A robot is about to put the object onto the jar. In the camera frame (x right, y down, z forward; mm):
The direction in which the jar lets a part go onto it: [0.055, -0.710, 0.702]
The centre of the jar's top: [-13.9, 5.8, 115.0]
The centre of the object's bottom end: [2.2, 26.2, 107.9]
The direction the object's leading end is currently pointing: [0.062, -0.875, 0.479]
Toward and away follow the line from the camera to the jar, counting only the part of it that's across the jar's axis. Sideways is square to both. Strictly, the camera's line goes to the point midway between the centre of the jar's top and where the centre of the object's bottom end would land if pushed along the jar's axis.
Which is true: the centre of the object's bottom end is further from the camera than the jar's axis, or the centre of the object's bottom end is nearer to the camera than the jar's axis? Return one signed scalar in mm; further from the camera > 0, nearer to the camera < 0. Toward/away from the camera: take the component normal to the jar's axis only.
+7.5
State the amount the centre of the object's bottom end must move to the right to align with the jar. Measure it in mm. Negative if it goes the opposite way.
-18.0
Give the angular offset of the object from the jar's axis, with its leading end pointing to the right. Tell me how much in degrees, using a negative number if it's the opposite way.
-1
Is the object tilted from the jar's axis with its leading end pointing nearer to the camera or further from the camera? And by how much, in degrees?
Nearer, 16 degrees
